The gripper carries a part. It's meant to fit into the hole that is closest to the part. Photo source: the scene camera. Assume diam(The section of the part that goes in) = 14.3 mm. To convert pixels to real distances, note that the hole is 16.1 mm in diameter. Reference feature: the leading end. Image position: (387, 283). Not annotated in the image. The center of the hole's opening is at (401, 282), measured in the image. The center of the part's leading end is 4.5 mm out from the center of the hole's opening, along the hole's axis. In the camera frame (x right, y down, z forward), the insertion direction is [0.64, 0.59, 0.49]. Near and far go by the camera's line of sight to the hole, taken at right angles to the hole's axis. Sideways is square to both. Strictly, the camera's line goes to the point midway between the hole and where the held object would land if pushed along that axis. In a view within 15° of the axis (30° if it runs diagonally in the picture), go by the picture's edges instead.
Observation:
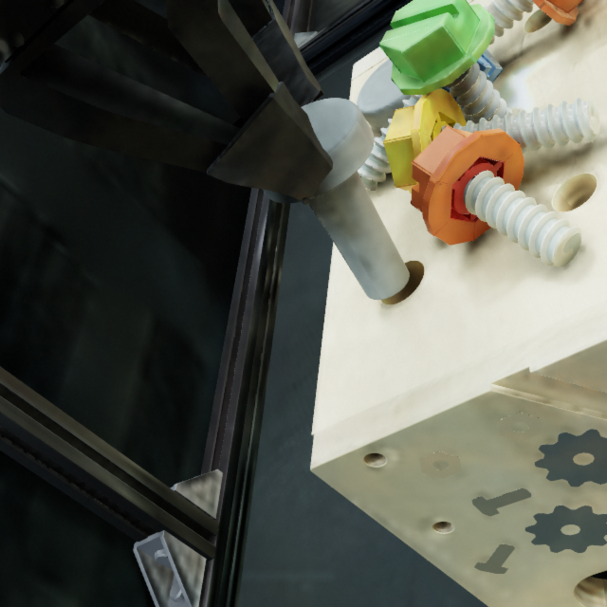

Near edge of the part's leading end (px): (397, 294)
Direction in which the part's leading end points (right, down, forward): [0.45, 0.70, 0.56]
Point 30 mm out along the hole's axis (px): (337, 217)
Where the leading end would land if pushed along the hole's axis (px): (396, 292)
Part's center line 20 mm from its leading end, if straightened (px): (344, 240)
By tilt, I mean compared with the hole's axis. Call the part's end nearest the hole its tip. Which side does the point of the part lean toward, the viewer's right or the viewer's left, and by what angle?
The viewer's left, 12°
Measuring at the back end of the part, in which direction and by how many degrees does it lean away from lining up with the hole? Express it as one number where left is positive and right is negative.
-12°
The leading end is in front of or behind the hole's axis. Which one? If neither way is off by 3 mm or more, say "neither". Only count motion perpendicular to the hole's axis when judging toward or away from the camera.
neither
